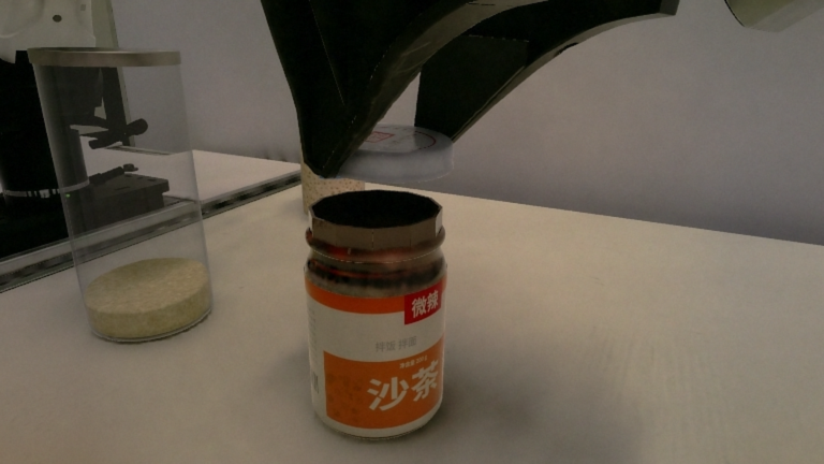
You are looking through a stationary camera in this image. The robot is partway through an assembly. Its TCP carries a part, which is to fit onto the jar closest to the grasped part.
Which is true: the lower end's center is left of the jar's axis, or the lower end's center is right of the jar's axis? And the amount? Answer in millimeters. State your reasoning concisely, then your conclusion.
Lower end at [382, 161], jar at [375, 206]
Gap along the axis ≈ 14.6 mm
Pushed straight on, it lands at [383, 193]
Its miss has a component of 7.6 px right
Scale that way ≈ 2.3 px/mm
Offset = 7.6 / 2.3 = 3.3 mm
Answer: 3.3 mm right
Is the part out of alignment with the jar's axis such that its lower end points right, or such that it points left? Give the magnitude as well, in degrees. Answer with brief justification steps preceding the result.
Lower end at [382, 161]
10 mm back along its center line: [383, 139]
If it were straight, that would be at [382, 139]
The difference has a component of 1.2 px right
At about 2.29 px/mm, that's 1.2 / 2.29 = 0.5 mm
Its back end leans asin(0.5 / 10) = 3° that way, so its lower end points left
Answer: 3° left
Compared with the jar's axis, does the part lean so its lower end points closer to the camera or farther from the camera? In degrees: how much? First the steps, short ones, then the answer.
If it were straight, the part would be seen about 78° from end-on
It's seen about 75° from end-on
Its back end leans 78 - 75 = 3° closer to the camera, so its lower end points farther from the camera
Answer: 3° farther
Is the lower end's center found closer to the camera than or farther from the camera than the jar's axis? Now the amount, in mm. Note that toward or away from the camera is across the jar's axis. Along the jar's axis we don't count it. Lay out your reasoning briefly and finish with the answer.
Lower end at [382, 161], jar at [375, 206]
Gap along the axis ≈ 14.6 mm
Pushed straight on, it lands at [383, 193]
Its miss has a component of 12.8 px farther from the camera
Scale that way ≈ 0.65 px/mm
Offset = 12.8 / 0.65 = 19.7 mm
Answer: 19.7 mm farther
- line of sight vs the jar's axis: 73°
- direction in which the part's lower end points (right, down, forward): [-0.07, 0.92, 0.38]
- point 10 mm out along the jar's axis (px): [375, 183]
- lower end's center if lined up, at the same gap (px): [375, 172]
